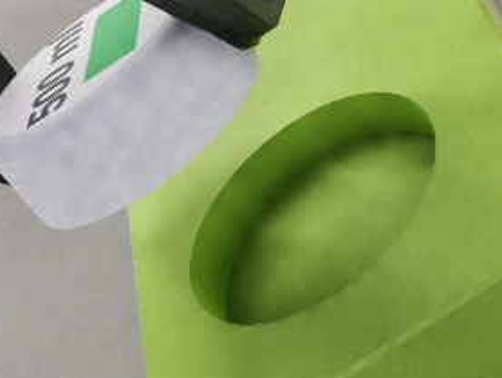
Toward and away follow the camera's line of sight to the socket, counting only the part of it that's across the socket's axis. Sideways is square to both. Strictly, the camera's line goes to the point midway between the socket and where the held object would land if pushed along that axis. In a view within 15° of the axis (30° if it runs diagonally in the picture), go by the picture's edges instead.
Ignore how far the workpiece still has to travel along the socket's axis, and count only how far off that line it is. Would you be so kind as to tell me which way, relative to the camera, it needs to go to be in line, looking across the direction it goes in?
Toward the camera

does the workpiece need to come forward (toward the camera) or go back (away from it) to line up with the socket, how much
forward, 11.6 mm

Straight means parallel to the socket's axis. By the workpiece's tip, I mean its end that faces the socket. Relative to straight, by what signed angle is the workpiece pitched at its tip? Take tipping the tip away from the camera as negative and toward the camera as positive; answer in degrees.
+8°

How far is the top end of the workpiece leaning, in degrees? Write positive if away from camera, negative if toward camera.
+8°

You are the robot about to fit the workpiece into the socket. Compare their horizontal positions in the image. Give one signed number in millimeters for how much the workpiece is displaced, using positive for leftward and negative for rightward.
+8.3 mm
